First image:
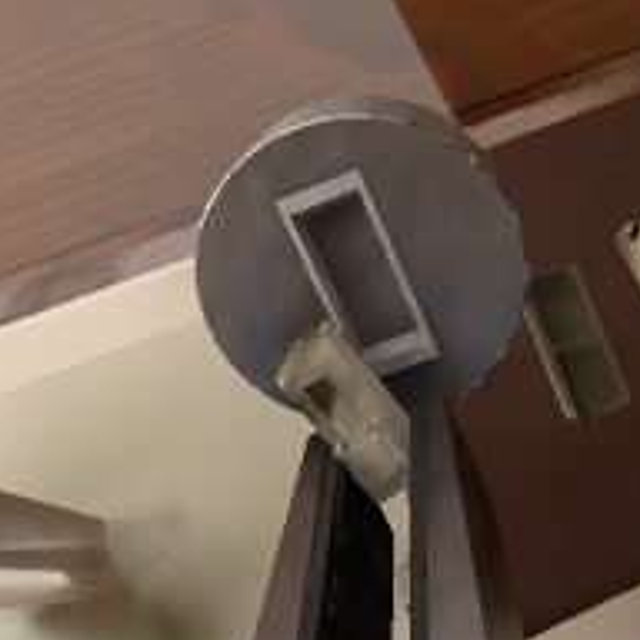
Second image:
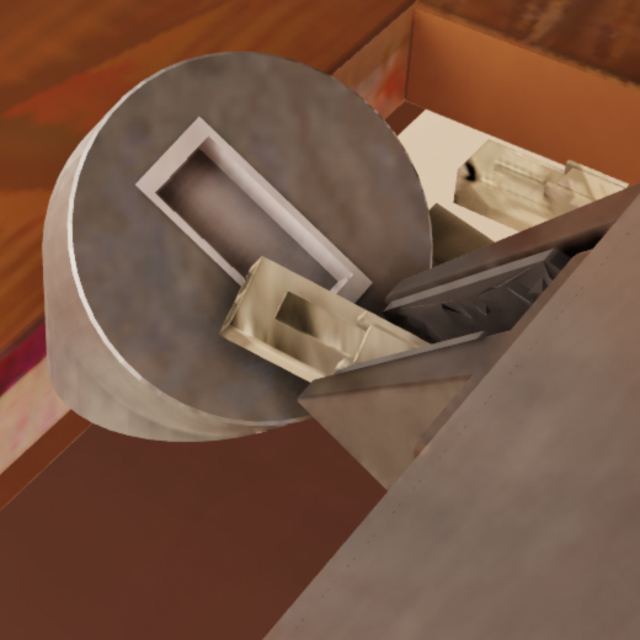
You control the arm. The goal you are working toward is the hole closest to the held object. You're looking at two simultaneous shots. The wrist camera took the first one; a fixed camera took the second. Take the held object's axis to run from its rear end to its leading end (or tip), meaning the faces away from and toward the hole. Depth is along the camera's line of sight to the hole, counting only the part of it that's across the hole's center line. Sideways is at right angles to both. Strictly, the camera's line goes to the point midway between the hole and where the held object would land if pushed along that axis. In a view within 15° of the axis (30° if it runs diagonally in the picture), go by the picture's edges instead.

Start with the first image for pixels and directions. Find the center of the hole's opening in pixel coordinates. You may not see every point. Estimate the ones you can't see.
[359, 280]
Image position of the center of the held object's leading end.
[356, 400]
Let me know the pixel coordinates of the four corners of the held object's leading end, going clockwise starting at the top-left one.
[277, 354], [328, 317], [435, 446], [383, 480]
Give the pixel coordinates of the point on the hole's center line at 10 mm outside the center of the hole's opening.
[355, 304]
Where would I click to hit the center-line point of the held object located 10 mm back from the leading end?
[350, 428]
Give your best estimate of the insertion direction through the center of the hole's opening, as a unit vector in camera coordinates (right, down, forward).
[0.06, -0.31, 0.95]
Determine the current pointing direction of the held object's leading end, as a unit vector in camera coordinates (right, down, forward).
[0.09, -0.23, 0.97]
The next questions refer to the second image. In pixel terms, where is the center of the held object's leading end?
[323, 347]
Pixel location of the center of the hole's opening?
[254, 233]
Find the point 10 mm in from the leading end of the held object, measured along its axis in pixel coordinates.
[342, 333]
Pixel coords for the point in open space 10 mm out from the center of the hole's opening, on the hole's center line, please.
[275, 221]
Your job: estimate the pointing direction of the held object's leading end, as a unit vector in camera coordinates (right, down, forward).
[-0.14, 0.27, 0.95]
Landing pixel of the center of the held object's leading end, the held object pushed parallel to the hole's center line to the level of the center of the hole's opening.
[308, 352]
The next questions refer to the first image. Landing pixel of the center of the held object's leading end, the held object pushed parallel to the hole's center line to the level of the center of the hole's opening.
[359, 381]
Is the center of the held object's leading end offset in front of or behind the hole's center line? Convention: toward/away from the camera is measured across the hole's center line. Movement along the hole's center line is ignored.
behind
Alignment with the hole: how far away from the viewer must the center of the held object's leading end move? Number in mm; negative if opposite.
-18
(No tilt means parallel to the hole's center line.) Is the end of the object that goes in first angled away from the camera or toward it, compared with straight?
away
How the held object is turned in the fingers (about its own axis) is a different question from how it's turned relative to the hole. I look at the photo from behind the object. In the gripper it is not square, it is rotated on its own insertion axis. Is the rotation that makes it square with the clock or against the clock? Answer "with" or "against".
with
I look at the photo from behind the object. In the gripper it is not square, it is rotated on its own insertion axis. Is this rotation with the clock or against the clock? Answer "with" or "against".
against
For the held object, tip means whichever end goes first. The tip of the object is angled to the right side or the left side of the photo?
It is angled to the right side.
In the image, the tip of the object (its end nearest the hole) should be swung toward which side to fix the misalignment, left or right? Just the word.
left
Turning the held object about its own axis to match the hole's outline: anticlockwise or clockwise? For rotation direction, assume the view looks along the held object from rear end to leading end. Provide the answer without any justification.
clockwise
